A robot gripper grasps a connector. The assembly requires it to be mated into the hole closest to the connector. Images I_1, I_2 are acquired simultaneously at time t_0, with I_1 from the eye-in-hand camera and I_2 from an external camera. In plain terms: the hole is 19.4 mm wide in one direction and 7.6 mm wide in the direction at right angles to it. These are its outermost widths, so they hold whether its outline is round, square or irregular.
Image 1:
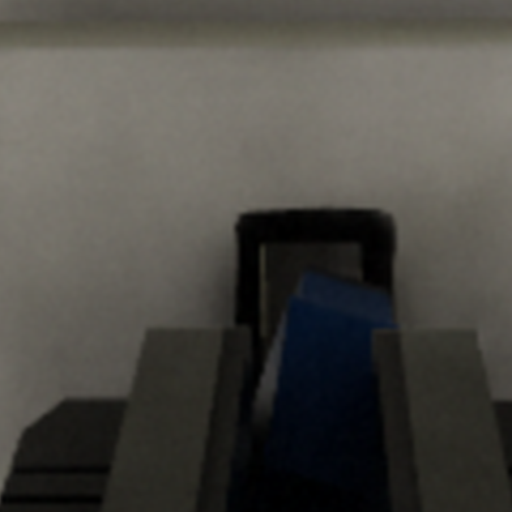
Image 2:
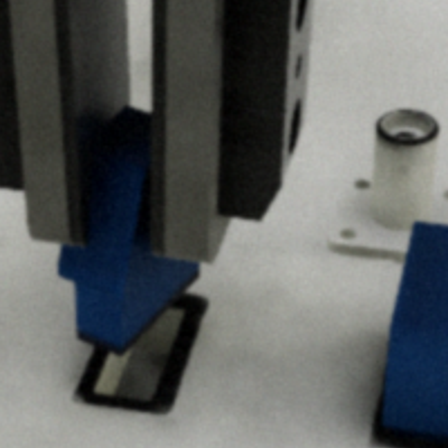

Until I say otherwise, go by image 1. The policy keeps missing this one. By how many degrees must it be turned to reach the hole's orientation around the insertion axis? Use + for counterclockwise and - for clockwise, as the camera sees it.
18°
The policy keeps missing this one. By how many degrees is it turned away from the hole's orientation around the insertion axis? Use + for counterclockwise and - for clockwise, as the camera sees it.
-18°
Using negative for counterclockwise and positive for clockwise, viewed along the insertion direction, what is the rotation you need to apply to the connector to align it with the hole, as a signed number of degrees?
-18°
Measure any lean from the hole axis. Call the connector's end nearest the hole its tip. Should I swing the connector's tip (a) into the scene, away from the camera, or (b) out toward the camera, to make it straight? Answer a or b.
a
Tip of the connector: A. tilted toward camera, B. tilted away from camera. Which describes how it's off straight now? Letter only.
A
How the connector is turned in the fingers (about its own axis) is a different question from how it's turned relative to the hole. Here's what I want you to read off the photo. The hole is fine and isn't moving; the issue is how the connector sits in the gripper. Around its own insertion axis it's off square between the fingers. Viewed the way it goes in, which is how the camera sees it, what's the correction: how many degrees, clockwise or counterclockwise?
18 degrees counterclockwise
